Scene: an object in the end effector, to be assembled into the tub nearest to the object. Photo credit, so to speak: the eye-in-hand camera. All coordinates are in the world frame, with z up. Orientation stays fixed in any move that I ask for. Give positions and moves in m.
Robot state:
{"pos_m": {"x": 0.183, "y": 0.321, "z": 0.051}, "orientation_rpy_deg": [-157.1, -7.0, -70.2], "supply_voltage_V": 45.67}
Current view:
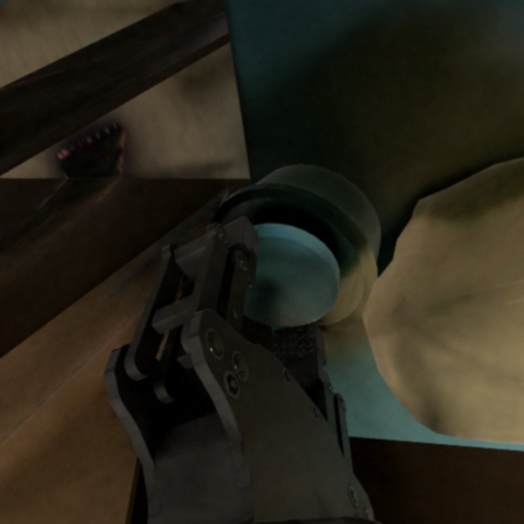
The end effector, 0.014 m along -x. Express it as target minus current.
{"x": -0.014, "y": 0.000, "z": 0.000}
